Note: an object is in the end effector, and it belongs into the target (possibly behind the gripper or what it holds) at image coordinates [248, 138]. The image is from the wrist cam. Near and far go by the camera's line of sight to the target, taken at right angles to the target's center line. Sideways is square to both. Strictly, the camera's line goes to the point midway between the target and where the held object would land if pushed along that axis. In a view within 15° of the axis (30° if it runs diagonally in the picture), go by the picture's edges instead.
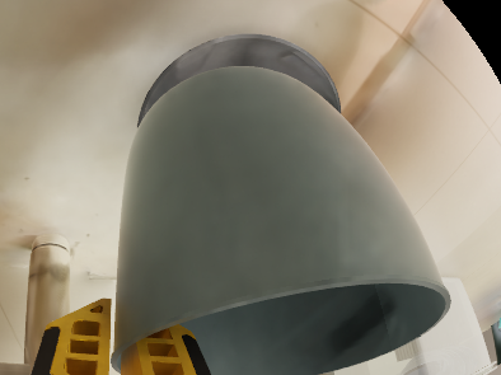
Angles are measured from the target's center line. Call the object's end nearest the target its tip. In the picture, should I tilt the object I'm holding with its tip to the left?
Yes
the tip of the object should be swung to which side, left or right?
left
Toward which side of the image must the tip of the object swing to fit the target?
Left
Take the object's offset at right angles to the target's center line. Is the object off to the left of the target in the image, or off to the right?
It's off to the left.
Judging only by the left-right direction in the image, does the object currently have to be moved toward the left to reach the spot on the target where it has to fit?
No
